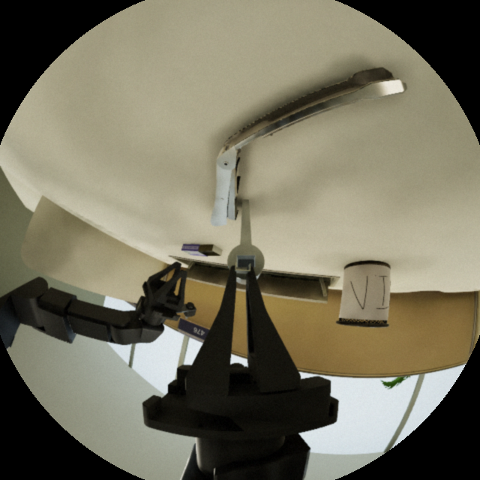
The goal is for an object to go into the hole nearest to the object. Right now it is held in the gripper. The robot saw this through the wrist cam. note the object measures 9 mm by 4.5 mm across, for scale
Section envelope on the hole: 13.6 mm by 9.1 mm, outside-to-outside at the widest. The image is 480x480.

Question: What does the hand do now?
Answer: Tilt the object's tail end 3 degrees to the left and 5 degrees toward the top of the picture, pivoting on its leading end. Roll it 3 degrees anticlockwise, as seen from its tail end. Shift the object 4 mm to the right and 7 mm toward the top of the picture. Then slide it straight in.

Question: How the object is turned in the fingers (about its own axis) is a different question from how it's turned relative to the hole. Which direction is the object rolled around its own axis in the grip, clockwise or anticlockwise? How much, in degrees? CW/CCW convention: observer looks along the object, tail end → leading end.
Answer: Clockwise, 2 degrees

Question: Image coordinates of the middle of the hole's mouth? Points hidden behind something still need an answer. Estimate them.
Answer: [246, 261]

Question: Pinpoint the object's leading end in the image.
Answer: [241, 270]

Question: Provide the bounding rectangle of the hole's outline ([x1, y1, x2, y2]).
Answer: [236, 255, 255, 267]

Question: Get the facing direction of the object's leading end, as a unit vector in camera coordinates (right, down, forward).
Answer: [-0.04, 0.25, 0.97]

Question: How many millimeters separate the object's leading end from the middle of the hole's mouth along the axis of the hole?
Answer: Unclear when looking along the axis: roughly 0 to 7 mm. A look from the side would settle it.

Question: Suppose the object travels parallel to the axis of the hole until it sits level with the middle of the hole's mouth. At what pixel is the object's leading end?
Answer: [241, 270]

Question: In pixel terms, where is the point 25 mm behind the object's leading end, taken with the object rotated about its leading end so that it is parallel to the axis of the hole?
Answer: [240, 262]
